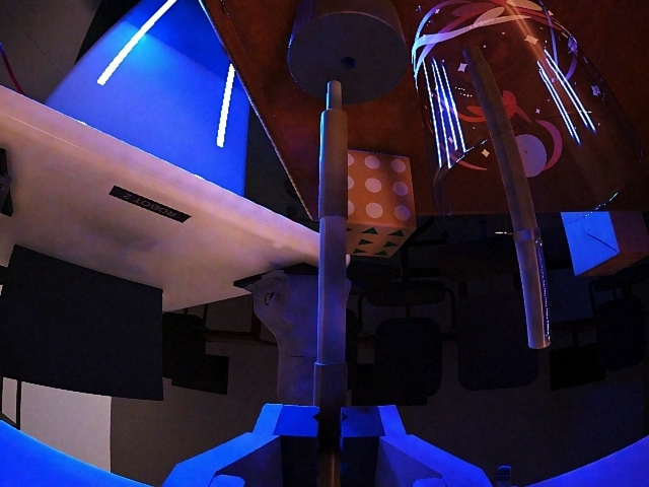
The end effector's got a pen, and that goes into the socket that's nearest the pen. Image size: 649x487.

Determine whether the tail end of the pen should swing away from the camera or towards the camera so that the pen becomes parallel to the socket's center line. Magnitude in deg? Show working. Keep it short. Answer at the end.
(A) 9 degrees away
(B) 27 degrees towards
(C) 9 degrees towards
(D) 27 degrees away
If it were straight, the pen would be seen about 40° from end-on
It's seen about 49° from end-on
Its tail end leans 49 - 40 = 9° away from the camera, so its leading end points towards the camera
Answer: C

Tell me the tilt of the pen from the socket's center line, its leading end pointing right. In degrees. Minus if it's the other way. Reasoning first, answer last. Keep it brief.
Leading end at [334, 84]
50 mm back along its center line: [333, 215]
If it were straight, that would be at [331, 204]
The difference has a component of 1.4 px right
At about 3.5 px/mm, that's 1.4 / 3.5 = 0.4 mm
Its tail end leans asin(0.4 / 50) = 0° that way
Answer: 0

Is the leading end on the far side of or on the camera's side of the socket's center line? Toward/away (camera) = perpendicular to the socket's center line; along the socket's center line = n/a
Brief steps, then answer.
Leading end at [334, 84], socket at [348, 63]
Gap along the axis ≈ 19.2 mm
Pushed straight in, it lands at [335, 54]
Its miss has a component of 8.6 px towards the camera
Scale that way ≈ 1.92 px/mm
Offset = 8.6 / 1.92 = 4.5 mm
Answer: camera's side
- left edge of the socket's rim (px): [339, 63]
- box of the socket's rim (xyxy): [339, 56, 356, 69]
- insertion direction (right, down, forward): [0.03, -0.93, 0.37]
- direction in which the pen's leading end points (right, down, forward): [0.02, -0.98, 0.22]
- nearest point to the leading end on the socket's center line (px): [348, 93]
